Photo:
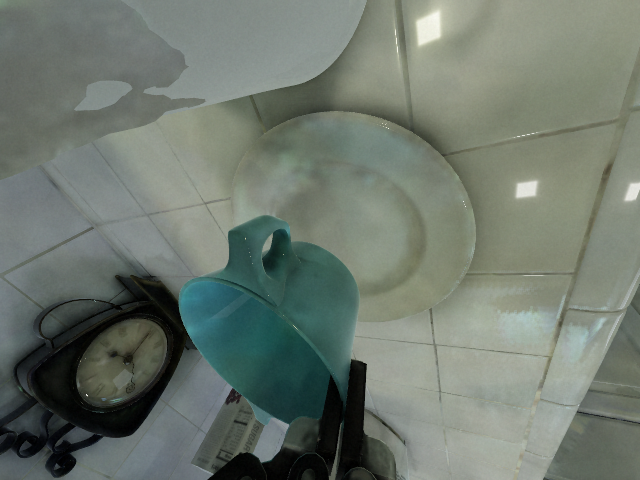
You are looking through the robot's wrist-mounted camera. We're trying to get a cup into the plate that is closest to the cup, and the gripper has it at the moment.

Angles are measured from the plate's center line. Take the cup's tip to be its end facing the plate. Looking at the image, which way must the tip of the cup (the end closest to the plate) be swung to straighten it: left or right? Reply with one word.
left

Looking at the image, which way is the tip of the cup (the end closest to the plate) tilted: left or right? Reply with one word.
right

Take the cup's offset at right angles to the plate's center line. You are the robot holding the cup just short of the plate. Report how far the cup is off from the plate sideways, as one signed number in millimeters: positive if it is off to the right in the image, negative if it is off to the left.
-4.5 mm

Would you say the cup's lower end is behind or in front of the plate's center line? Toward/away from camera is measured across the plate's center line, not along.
In front
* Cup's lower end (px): [313, 282]
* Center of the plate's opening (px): [336, 247]
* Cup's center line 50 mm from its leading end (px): [269, 339]
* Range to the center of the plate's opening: 21.3 cm
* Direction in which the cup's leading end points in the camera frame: [0.45, -0.47, 0.76]
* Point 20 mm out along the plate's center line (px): [330, 261]
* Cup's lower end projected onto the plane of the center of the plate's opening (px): [335, 237]
